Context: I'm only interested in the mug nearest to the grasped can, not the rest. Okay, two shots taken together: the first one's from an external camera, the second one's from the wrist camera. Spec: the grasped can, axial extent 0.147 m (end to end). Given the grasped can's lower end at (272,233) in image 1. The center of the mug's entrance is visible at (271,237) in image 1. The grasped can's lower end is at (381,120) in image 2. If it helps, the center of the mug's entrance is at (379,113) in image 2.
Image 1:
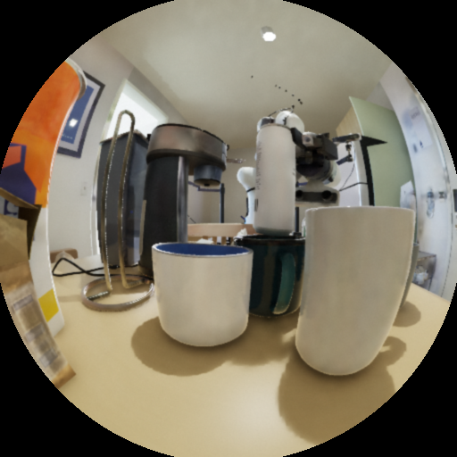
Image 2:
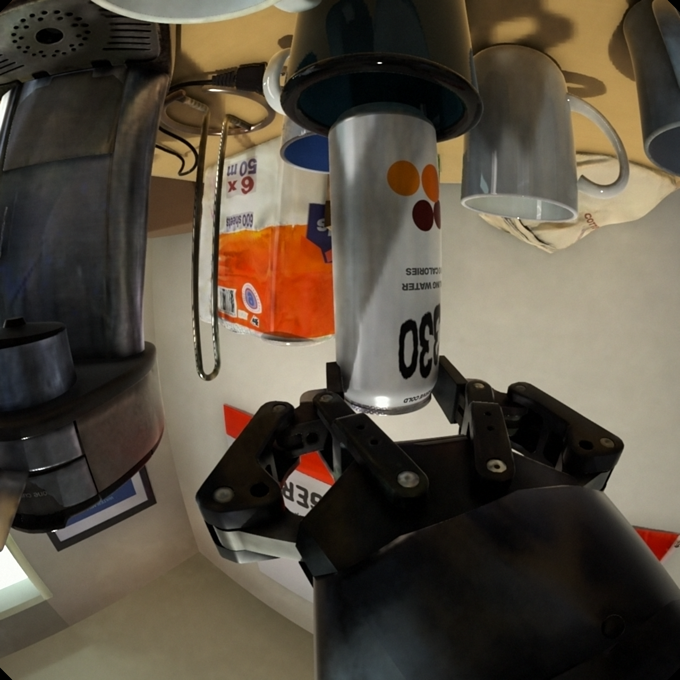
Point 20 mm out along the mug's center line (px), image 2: (378,147)
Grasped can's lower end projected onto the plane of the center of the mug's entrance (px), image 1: (272,237)
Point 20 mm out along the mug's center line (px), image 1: (272,222)
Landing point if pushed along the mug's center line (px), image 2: (381,113)

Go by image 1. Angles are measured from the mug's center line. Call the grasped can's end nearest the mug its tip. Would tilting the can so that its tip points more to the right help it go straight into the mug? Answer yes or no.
yes

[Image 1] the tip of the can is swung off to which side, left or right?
left
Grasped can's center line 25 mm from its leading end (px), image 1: (274,215)
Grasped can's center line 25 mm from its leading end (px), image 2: (384,164)

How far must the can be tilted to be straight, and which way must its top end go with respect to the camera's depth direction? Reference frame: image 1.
2.1 degrees, top end away from the camera
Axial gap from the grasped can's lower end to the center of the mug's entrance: 4.6 mm
